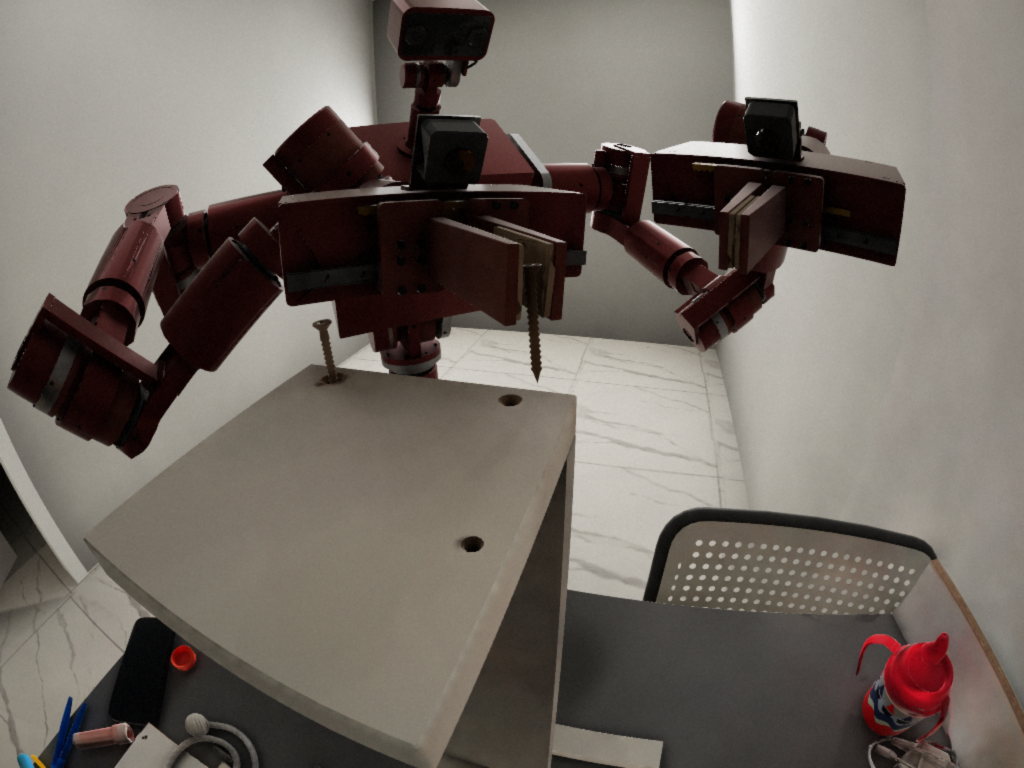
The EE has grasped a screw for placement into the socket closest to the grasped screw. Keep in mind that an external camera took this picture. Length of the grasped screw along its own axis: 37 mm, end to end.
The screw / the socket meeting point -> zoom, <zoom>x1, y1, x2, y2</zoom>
<zoom>460, 280, 620, 440</zoom>
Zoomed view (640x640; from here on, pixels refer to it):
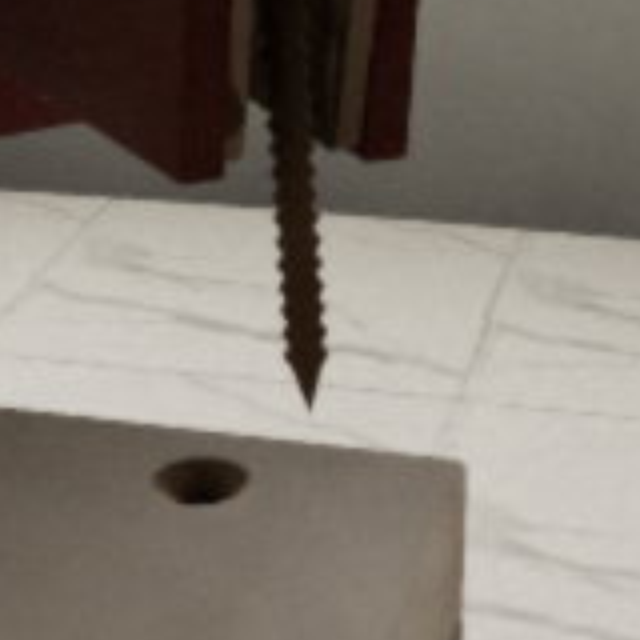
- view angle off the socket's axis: 61°
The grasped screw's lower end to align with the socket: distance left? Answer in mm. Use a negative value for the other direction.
9
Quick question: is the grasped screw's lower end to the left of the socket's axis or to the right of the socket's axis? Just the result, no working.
right
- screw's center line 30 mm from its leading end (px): [282, 28]
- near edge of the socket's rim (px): [200, 501]
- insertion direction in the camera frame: [0.04, 0.89, 0.45]
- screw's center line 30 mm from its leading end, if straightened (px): [303, 37]
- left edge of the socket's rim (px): [158, 481]
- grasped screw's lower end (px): [310, 413]
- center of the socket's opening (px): [200, 480]
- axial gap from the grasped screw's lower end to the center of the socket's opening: 5 mm
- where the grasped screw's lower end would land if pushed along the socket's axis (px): [310, 471]
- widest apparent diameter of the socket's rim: 83 px
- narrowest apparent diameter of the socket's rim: 40 px
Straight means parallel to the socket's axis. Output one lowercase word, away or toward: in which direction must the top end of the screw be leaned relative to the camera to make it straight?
toward
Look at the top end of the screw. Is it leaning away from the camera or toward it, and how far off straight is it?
Away from the camera, 6 degrees
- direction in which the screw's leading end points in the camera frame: [0.08, 0.93, 0.35]
